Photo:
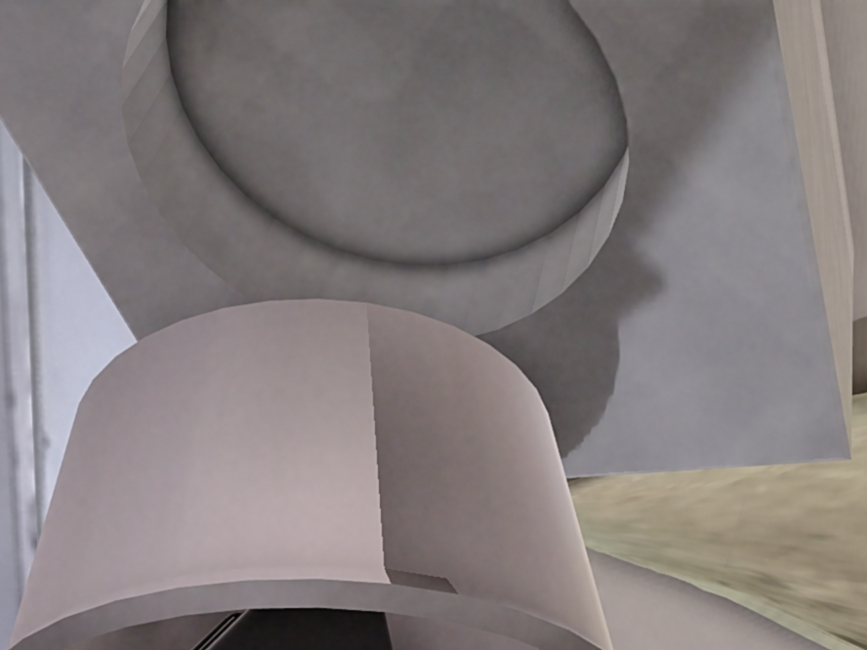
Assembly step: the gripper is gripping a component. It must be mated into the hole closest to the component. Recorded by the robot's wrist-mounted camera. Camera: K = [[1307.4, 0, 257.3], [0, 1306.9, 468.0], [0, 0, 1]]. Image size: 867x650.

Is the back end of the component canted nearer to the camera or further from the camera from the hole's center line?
further

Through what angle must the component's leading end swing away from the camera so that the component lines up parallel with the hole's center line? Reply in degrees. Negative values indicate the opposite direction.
+3

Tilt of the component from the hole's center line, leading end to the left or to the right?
left

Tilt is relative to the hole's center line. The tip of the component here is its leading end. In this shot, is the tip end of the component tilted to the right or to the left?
It's tilted to the left.

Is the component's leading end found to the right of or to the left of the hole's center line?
right

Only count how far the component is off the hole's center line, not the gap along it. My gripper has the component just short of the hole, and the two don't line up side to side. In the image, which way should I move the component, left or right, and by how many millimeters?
Left, 7.1 mm

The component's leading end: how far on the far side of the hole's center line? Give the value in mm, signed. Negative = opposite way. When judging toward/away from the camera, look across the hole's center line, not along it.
+21.0
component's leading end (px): (310, 456)
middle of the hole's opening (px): (363, 152)
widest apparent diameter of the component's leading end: 481 px
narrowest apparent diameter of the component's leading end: 275 px
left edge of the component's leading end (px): (71, 423)
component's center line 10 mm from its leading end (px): (309, 529)
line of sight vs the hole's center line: 38°
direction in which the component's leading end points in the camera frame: [0.03, -0.83, 0.56]
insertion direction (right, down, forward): [0.29, -0.73, 0.62]

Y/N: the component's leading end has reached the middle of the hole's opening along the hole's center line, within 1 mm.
no
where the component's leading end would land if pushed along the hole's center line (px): (369, 293)
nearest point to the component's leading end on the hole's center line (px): (296, 316)
